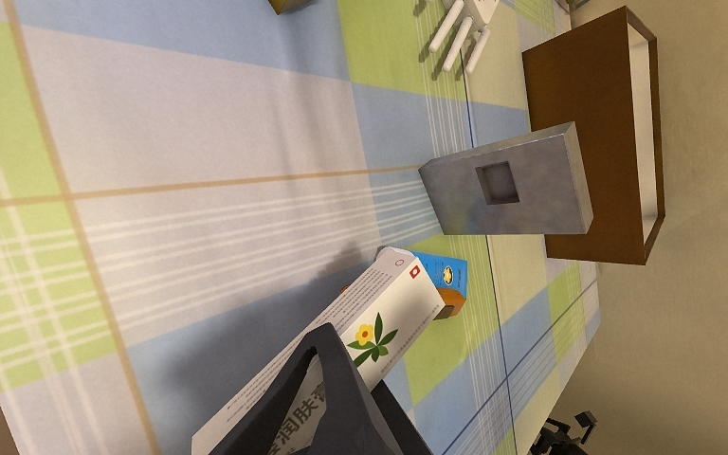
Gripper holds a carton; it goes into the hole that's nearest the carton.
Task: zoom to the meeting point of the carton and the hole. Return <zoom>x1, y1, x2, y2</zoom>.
<zoom>230, 95, 590, 455</zoom>
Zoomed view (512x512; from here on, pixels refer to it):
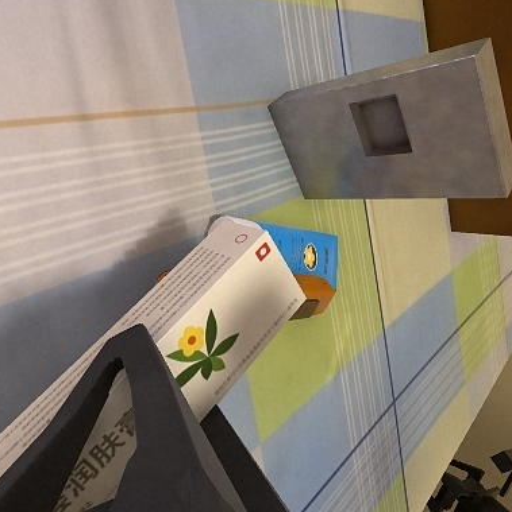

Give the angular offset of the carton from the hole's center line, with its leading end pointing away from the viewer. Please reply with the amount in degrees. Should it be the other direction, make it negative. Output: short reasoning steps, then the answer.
If it were straight, the carton would be seen about 57° from end-on
It's seen about 68° from end-on
Its tail end leans 68 - 57 = 11° away from the viewer, so its leading end points toward the viewer
Final answer: -11

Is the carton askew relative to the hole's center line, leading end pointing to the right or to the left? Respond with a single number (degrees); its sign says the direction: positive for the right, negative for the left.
+1

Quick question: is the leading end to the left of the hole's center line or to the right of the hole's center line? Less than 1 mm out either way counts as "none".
none

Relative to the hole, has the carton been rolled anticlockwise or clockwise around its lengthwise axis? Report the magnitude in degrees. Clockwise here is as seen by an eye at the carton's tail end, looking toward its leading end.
0°

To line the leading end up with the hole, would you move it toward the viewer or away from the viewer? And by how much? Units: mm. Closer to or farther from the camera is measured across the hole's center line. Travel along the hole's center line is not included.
away, 5.9 mm

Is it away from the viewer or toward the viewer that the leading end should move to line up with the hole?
away
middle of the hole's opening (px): (379, 127)
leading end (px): (264, 257)
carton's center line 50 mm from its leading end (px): (175, 351)
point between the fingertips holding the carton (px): (158, 364)
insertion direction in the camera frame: [0.66, -0.53, 0.54]
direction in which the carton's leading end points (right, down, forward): [0.70, -0.61, 0.36]
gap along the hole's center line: 126.8 mm
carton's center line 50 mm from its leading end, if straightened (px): (181, 350)
